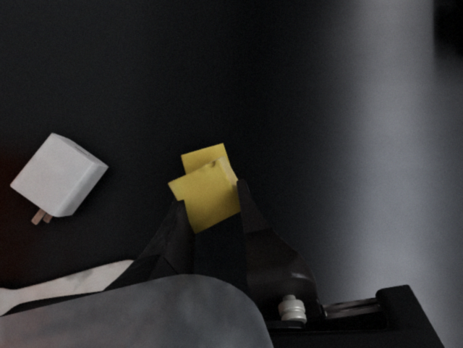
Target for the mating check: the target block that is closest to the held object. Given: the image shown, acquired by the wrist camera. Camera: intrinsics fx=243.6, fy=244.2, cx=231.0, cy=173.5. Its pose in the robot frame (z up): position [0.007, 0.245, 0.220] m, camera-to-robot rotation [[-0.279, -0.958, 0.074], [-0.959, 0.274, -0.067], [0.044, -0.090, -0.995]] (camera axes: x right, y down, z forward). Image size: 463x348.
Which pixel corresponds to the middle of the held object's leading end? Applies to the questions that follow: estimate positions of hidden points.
[215, 187]
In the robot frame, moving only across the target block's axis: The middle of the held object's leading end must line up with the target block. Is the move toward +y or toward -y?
+y
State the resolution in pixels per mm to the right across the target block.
1.3
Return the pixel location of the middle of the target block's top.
[208, 170]
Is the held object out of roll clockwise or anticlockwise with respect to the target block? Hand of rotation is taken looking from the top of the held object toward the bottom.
Anticlockwise
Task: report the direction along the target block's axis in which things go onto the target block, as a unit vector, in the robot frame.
[0.00, 0.00, -1.00]
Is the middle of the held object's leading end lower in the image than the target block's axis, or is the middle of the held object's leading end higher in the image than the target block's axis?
Lower
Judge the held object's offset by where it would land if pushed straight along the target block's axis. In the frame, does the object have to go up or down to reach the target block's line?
It has to go up in the frame.
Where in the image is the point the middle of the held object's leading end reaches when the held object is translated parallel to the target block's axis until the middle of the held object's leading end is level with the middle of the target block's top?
[215, 187]
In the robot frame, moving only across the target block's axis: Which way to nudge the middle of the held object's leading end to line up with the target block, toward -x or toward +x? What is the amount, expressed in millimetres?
14.4 mm +x
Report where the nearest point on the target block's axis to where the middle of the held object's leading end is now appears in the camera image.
[207, 168]
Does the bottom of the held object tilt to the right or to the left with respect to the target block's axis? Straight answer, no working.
Right
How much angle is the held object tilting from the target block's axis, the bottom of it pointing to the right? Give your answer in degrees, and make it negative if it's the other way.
+9
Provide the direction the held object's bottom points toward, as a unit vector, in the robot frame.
[0.16, -0.20, -0.97]
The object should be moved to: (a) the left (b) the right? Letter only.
a
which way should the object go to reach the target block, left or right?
left
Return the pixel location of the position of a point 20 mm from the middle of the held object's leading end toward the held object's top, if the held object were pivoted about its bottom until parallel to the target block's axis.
[215, 185]
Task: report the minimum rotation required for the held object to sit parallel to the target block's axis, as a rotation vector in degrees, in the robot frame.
[12, 9, 0]
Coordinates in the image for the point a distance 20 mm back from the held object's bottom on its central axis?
[210, 192]
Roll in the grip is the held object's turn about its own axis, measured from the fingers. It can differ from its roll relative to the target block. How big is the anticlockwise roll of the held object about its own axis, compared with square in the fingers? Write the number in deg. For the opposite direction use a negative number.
+14
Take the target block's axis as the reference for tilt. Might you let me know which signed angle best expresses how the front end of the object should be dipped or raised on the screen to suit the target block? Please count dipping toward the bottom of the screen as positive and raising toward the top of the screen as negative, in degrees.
+12°
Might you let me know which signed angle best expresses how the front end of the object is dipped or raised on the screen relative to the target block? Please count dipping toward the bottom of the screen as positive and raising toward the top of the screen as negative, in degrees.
-12°
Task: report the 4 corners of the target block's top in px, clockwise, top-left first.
[180, 154], [223, 142], [236, 185], [192, 198]
